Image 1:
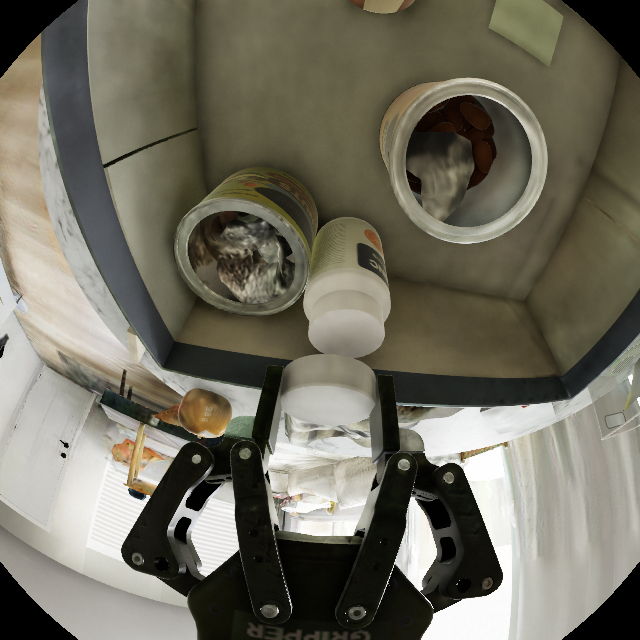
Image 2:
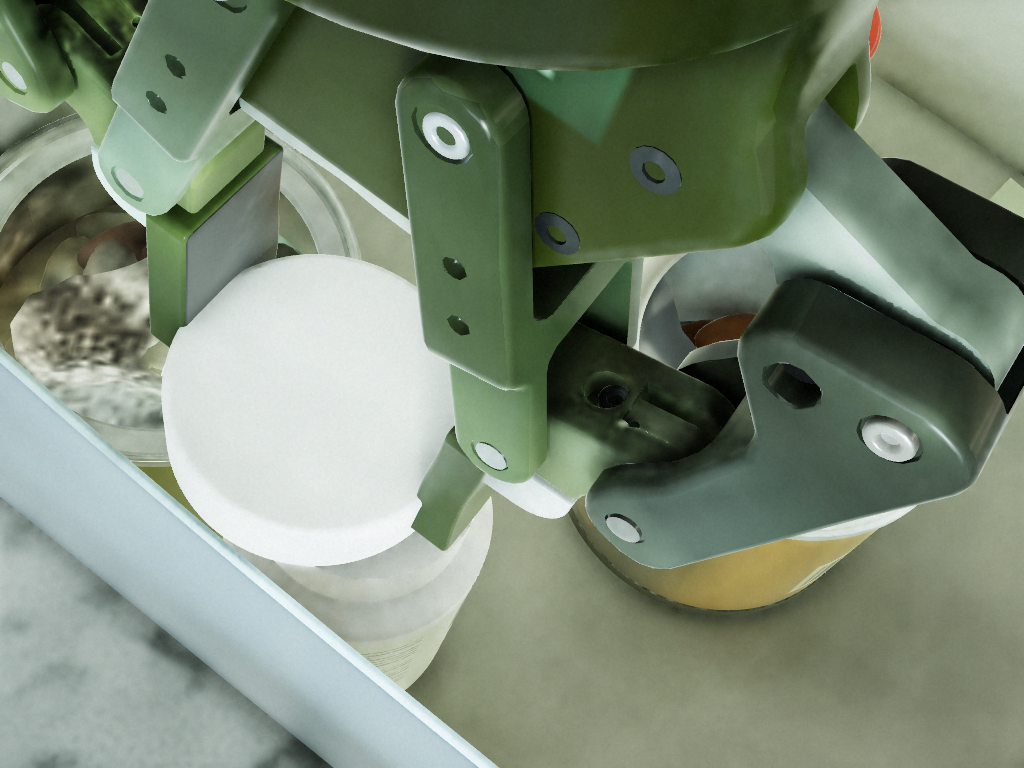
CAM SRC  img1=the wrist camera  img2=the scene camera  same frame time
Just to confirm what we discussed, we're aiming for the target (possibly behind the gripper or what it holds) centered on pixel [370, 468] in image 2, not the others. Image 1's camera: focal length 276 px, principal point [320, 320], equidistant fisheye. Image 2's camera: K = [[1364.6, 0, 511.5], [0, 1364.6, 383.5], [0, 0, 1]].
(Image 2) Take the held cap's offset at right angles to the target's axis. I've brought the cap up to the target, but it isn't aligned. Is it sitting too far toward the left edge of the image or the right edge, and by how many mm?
The left edge, 10.3 mm

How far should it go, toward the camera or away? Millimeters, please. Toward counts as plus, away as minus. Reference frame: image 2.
-3.7 mm

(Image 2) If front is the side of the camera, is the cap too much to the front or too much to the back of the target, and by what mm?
Too much to the front, 3.7 mm.

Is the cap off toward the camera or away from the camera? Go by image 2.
toward the camera
